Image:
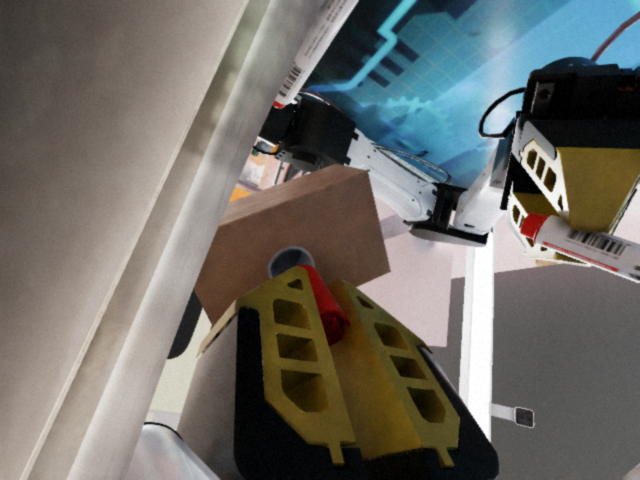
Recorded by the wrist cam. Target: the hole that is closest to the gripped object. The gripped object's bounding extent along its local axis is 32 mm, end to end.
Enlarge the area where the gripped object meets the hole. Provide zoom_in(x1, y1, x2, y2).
zoom_in(240, 230, 360, 350)
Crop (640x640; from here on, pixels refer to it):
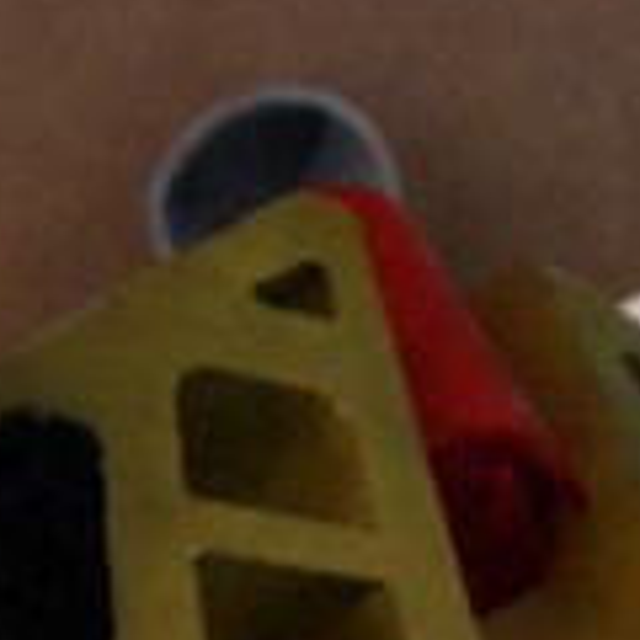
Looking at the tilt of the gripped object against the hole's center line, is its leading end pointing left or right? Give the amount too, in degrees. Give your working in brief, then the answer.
Leading end at [325, 273]
30 mm back along its center line: [445, 512]
If it were straight, that would be at [452, 472]
The difference has a component of 5.9 px left
At about 15.66 px/mm, that's 5.9 / 15.66 = 0.4 mm
Its tail end leans asin(0.4 / 30) = 1° that way, so its leading end points right
So: 1 degree right
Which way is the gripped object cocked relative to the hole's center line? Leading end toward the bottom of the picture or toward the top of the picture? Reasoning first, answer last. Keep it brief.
Leading end at [325, 273]
30 mm back along its center line: [445, 512]
If it were straight, that would be at [452, 472]
The difference has a component of 40.8 px toward the bottom of the picture
At about 14.25 px/mm, that's 40.8 / 14.25 = 2.9 mm
Its tail end leans asin(2.9 / 30) = 6° that way, so its leading end points toward the top of the picture
So: Up
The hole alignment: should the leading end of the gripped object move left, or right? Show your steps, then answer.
Leading end at [325, 273], hole at [276, 205]
Gap along the axis ≈ 10.1 mm
Pushed straight in, it lands at [293, 223]
Its miss has a component of 16.6 px right
Scale that way ≈ 11.98 px/mm
Offset = 16.6 / 11.98 = 1.4 mm
So: Left
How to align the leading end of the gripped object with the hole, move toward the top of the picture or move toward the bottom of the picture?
Up
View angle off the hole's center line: 26 degrees
